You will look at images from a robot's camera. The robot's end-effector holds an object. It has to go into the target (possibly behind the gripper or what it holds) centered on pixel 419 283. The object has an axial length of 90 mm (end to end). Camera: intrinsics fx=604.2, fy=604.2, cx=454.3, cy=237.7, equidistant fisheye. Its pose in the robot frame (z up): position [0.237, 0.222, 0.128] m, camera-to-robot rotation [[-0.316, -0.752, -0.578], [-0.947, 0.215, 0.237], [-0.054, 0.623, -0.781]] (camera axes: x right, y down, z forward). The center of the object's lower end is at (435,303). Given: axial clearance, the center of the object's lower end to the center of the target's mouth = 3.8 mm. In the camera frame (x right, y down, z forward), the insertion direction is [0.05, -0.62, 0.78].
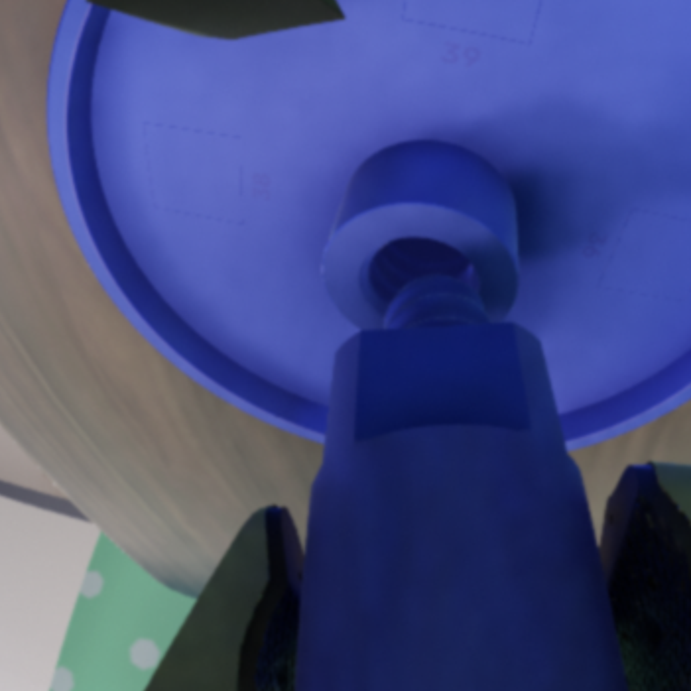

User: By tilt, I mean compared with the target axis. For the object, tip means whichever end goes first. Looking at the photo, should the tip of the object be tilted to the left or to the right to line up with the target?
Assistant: To the right.
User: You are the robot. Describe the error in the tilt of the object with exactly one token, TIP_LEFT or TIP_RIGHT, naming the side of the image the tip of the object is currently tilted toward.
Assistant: TIP_LEFT
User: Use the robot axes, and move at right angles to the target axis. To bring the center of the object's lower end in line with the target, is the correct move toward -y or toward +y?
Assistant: +y
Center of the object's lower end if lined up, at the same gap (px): (417,295)
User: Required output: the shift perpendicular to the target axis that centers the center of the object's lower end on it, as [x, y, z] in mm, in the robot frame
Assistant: [3.3, 2.9, 0.0]
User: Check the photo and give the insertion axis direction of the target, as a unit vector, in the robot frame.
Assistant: [0.00, 0.00, -1.00]
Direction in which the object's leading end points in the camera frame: [-0.06, -0.57, 0.82]
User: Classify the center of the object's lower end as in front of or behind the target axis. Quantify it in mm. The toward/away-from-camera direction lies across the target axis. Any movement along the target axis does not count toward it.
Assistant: Behind, 2 mm
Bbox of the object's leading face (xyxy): [394, 271, 476, 333]
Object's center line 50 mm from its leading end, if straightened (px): (412,518)
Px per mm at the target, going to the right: 4.6
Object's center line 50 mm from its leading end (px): (447,509)
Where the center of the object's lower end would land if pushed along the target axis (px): (436,291)
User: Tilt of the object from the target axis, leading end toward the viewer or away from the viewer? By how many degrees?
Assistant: Away, 4°
